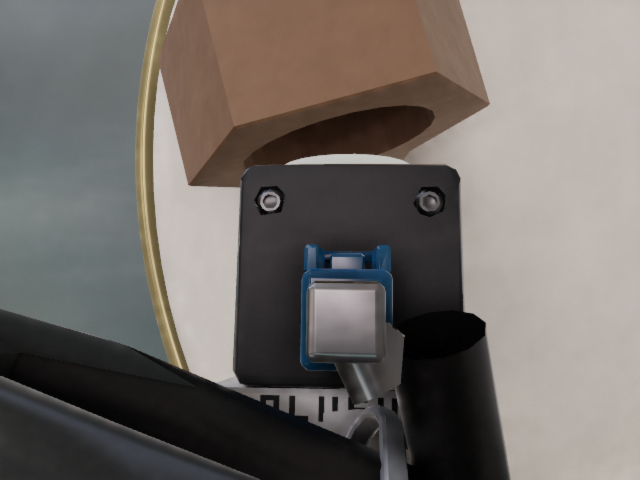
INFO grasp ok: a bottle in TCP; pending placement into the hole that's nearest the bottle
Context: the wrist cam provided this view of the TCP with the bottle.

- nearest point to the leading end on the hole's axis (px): (342, 163)
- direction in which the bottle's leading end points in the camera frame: [0.00, -1.00, 0.08]
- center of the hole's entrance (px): (338, 146)
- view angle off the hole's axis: 76°
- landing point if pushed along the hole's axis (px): (341, 153)
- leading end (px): (345, 169)
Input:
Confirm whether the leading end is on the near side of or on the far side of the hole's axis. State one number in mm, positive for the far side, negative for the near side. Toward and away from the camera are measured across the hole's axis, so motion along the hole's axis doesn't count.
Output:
+10.7
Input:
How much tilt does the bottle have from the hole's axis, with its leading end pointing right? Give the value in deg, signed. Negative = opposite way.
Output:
+14
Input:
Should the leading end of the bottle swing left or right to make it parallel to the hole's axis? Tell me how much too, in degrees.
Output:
left, 14°
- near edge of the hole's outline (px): (330, 118)
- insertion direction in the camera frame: [-0.25, -0.96, 0.08]
